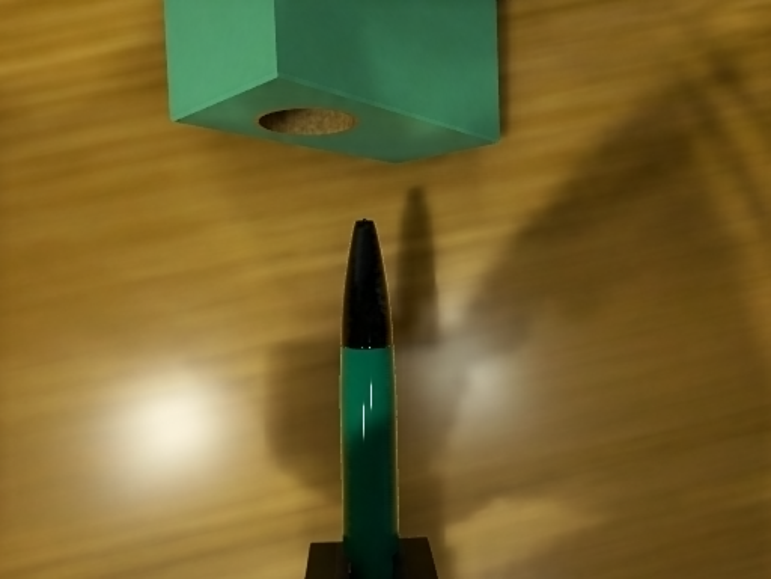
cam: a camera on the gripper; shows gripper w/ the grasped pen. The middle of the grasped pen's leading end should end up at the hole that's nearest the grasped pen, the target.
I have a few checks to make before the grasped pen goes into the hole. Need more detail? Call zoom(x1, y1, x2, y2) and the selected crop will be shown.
zoom(150, 20, 580, 450)
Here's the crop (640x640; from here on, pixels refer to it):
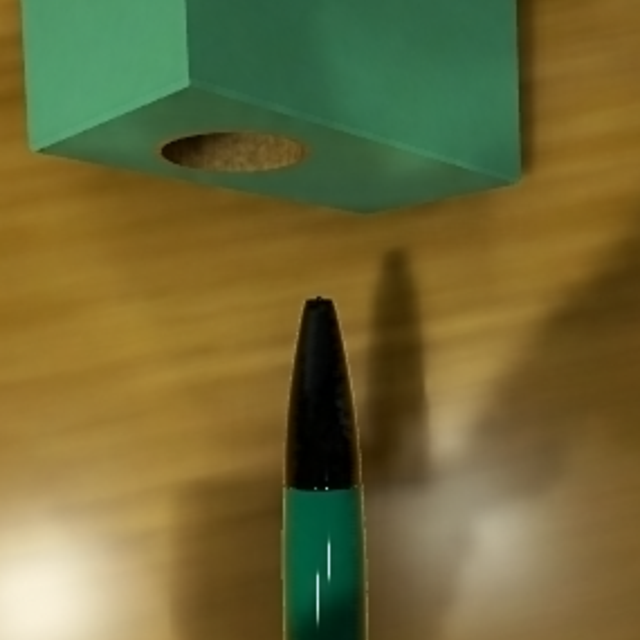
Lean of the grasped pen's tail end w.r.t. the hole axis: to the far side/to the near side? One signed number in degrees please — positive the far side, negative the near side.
0.5
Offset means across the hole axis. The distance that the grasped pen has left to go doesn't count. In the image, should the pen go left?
Yes
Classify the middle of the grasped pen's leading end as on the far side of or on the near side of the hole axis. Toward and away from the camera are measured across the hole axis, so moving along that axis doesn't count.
far side
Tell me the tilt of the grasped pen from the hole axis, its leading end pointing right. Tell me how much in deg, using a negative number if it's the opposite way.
0.9
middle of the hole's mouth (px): (233, 153)
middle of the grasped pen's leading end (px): (319, 296)
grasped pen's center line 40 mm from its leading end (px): (325, 627)
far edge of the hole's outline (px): (237, 171)
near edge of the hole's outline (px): (228, 132)
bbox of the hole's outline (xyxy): [160, 132, 305, 171]
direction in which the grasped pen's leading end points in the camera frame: [-0.02, -1.00, -0.05]
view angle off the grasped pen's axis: 85.3°
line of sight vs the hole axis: 75.0°
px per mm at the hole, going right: 9.0
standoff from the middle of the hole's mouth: 15.9 mm
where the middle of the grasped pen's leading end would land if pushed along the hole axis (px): (314, 162)
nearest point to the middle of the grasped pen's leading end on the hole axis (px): (239, 295)
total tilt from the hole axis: 1.1°
